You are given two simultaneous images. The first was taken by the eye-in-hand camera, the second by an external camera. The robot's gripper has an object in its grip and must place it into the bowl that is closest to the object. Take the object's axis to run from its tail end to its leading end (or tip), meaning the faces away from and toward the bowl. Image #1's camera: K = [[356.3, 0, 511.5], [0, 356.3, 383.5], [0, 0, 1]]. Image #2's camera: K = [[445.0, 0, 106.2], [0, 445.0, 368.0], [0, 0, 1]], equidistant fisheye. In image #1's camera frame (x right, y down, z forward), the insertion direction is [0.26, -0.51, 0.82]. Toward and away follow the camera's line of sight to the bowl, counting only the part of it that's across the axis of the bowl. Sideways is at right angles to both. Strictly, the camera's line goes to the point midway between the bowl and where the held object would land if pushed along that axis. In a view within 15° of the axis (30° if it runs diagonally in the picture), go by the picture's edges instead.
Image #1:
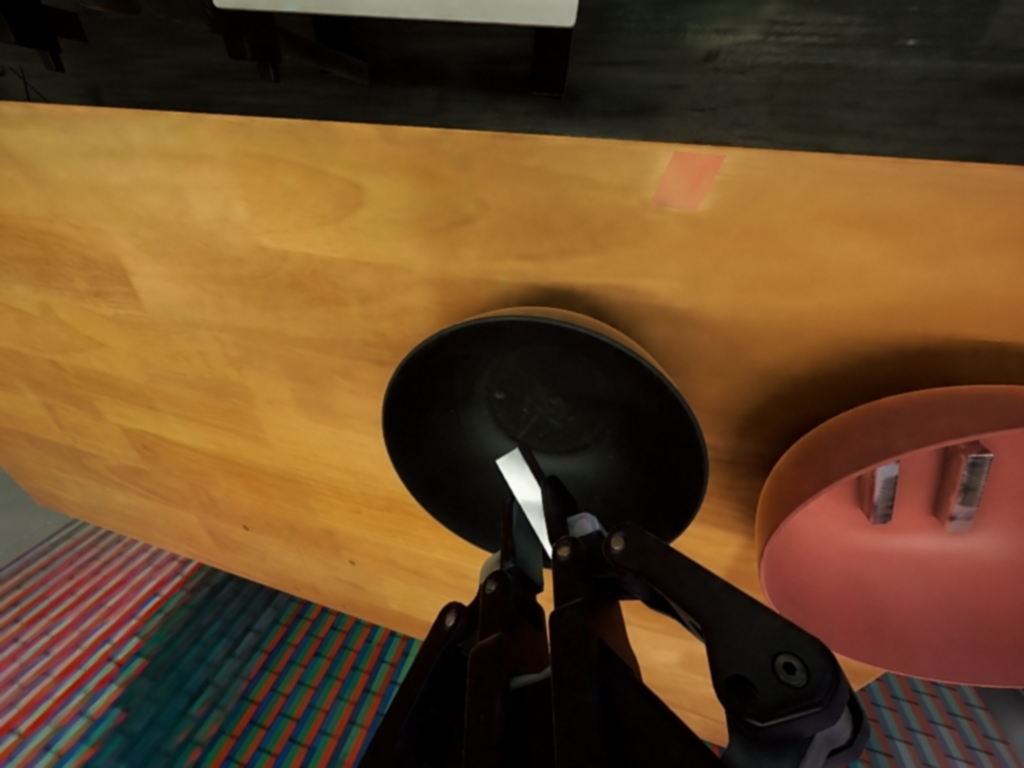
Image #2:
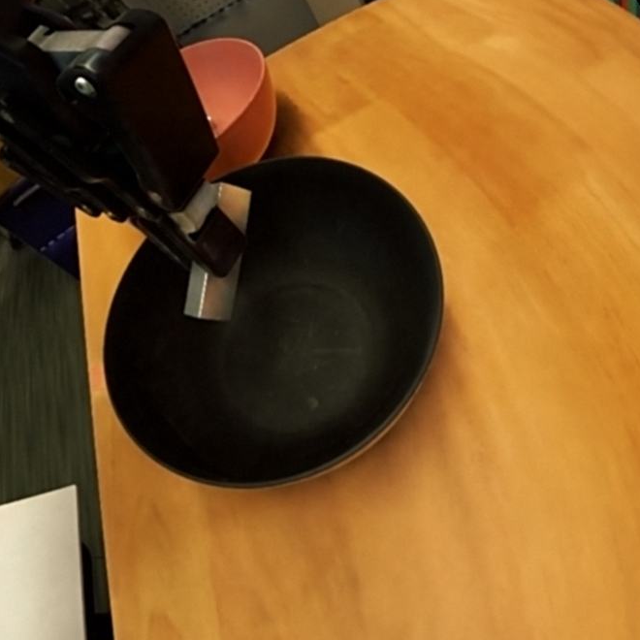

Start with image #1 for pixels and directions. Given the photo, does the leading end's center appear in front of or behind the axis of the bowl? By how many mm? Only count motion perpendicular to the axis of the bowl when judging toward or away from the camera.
1.1 mm behind
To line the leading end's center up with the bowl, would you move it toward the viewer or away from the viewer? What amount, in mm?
1.1 mm toward
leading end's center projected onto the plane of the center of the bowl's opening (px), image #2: (246, 272)
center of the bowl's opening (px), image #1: (527, 470)
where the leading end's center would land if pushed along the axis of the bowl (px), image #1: (549, 478)
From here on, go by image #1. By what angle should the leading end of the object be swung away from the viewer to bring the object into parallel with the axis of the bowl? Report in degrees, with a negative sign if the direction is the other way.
-31
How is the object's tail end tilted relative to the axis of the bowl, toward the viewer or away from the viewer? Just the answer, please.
toward
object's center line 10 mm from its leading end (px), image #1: (541, 505)
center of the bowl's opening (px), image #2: (249, 293)
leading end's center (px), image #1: (544, 499)
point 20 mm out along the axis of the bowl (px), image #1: (518, 499)
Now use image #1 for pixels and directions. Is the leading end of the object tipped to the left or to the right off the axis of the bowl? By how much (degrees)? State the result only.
6° right
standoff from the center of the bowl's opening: 13.9 mm
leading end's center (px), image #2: (233, 255)
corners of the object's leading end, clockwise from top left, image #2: (234, 193), (251, 191), (230, 322), (214, 317)
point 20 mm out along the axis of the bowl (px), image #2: (230, 270)
